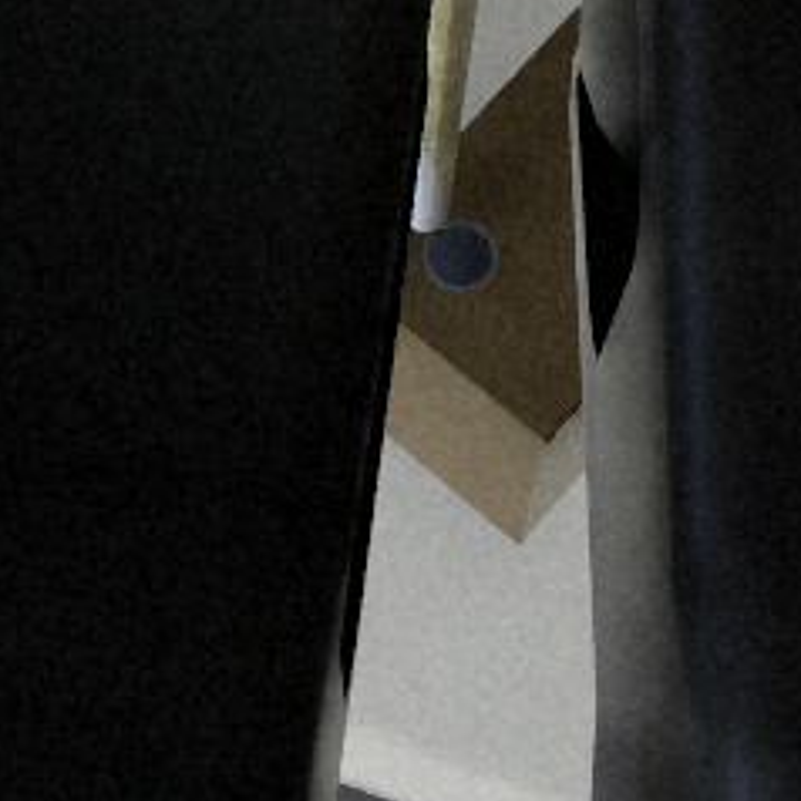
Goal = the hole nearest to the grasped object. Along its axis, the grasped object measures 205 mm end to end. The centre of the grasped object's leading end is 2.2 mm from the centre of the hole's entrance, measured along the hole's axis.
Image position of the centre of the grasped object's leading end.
(426, 210)

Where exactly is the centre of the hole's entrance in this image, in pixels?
(460, 255)

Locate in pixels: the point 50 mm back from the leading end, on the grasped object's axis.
(443, 48)

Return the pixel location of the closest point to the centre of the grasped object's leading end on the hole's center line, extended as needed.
(461, 247)

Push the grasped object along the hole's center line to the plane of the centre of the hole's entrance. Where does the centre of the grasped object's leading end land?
(425, 218)

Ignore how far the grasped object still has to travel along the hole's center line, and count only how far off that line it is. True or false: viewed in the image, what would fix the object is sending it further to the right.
True

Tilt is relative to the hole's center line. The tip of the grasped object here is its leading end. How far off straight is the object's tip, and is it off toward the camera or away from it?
6°, away from the camera

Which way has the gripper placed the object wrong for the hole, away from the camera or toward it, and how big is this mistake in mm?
Away from the camera, 3.4 mm.

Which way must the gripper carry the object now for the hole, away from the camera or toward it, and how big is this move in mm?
Toward the camera, 3.4 mm.
